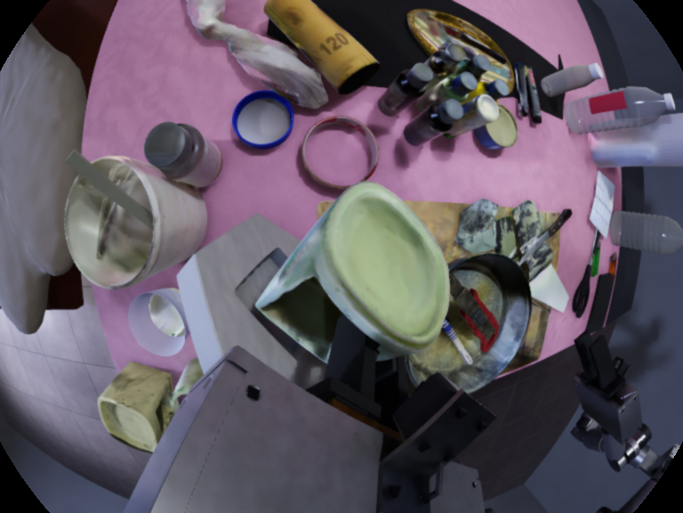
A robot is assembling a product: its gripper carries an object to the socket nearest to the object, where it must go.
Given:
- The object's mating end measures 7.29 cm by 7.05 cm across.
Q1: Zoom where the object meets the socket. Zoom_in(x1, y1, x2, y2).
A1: zoom_in(140, 193, 460, 513)
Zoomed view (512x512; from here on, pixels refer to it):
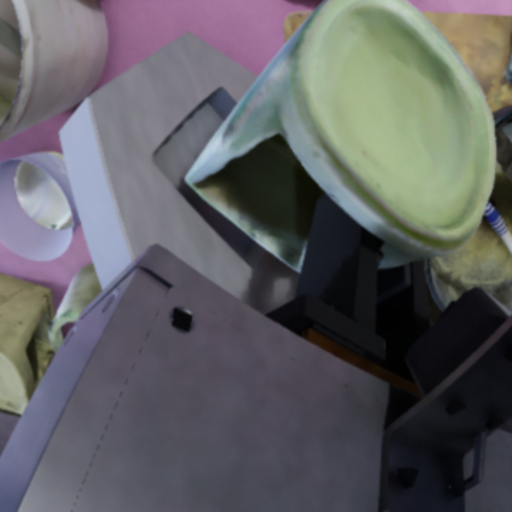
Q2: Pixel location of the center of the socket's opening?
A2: (235, 170)
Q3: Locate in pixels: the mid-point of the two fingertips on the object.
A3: (367, 204)
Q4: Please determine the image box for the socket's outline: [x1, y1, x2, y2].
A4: [145, 83, 302, 272]
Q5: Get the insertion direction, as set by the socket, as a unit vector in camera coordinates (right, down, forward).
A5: [-0.76, 0.44, 0.49]
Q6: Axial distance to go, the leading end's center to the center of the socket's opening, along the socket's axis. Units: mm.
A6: 30 mm
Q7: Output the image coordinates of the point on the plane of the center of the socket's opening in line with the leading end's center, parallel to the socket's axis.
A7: (236, 194)
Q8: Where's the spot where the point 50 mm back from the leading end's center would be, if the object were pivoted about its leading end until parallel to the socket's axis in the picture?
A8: (365, 130)
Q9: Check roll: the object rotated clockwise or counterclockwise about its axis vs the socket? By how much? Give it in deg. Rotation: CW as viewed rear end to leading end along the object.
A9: Counterclockwise, 5 deg
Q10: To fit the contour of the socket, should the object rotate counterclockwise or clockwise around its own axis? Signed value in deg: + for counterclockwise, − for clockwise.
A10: -5
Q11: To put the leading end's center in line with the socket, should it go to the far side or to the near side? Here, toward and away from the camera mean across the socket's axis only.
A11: Far side
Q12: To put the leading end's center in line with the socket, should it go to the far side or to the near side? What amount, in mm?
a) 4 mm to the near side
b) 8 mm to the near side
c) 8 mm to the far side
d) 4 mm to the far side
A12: c
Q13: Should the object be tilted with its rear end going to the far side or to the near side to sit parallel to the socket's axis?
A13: Far side
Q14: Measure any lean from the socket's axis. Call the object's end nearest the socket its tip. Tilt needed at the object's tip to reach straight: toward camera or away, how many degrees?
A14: Toward, 17°
